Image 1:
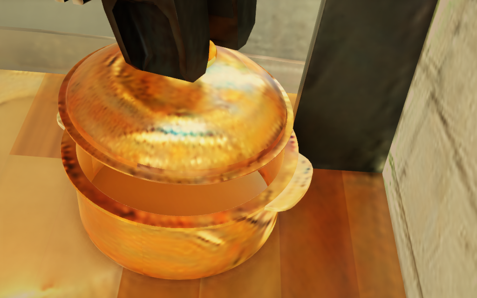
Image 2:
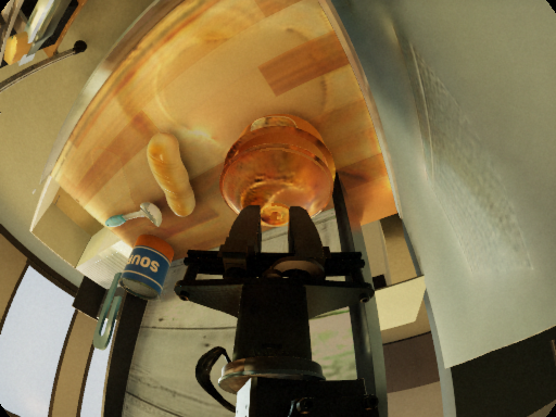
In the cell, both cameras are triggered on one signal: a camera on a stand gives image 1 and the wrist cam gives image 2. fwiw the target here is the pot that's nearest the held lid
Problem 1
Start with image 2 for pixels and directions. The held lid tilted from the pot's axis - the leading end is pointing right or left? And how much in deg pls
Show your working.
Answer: Leading end at (276, 191)
20 mm back along its center line: (275, 211)
If it were straight, that would be at (275, 210)
The difference has a component of 0.9 px right
At about 1.48 px/mm, that's 0.9 / 1.48 = 0.6 mm
Its rear end leans asin(0.6 / 20) = 2° that way, so its leading end points left
=> 2° left
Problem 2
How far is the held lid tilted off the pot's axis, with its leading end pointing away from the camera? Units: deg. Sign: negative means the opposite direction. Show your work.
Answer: If it were straight, the held lid would be seen about 41° from end-on
It's seen about 45° from end-on
Its rear end leans 45 - 41 = 4° farther from the camera, so its leading end points closer to the camera
=> -4
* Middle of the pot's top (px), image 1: (181, 139)
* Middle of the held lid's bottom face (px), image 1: (178, 102)
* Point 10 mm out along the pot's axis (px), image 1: (182, 119)
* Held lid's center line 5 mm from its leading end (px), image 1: (180, 91)
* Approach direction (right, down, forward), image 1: [-0.08, 0.75, 0.65]
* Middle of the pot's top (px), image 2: (278, 176)
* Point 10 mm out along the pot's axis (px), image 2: (278, 184)
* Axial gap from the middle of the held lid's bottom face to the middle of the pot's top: 18.1 mm
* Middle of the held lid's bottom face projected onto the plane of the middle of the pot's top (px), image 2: (277, 176)
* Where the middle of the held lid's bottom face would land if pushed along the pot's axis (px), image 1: (177, 140)
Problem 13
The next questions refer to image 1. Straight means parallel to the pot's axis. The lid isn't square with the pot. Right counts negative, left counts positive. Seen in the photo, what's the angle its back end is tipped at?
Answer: -4°
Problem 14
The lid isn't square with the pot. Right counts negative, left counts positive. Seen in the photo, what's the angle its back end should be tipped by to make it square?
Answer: 4°
